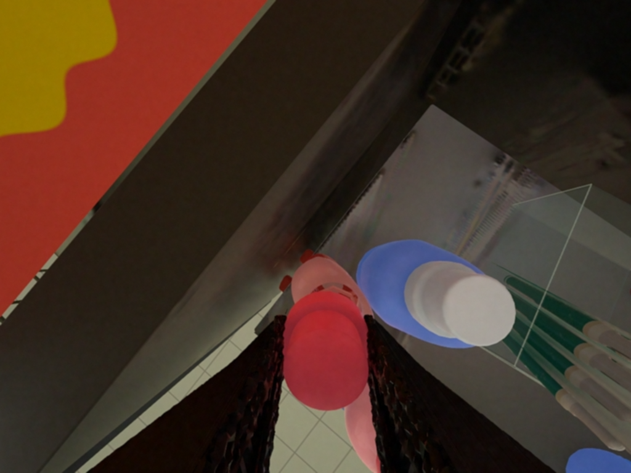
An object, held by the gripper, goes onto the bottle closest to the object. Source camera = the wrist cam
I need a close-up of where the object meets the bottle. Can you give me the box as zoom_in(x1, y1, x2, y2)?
zoom_in(240, 240, 380, 380)
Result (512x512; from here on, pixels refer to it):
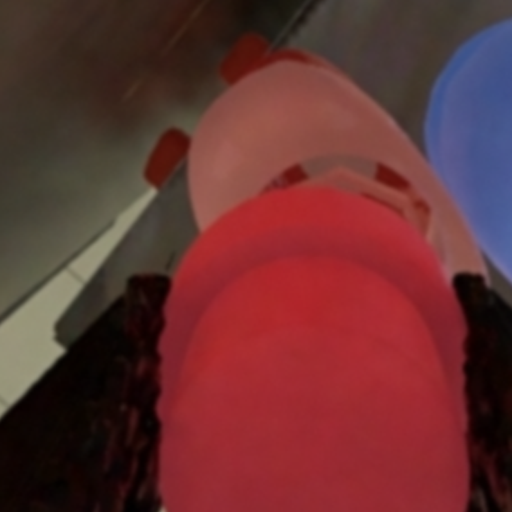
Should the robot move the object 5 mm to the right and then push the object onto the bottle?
Not yet. Swing the object's tail end 7 degrees toward the viewer, pivoting on its leading end. Then make that move, and guide it straight on.
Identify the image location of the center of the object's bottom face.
[311, 333]
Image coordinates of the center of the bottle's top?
[341, 274]
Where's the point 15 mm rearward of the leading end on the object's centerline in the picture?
[312, 403]
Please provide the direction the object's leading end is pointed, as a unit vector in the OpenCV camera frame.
[0.04, -0.04, 1.00]
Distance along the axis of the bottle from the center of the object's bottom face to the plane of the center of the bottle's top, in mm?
26 mm
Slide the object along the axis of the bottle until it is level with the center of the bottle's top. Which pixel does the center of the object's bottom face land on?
[312, 272]
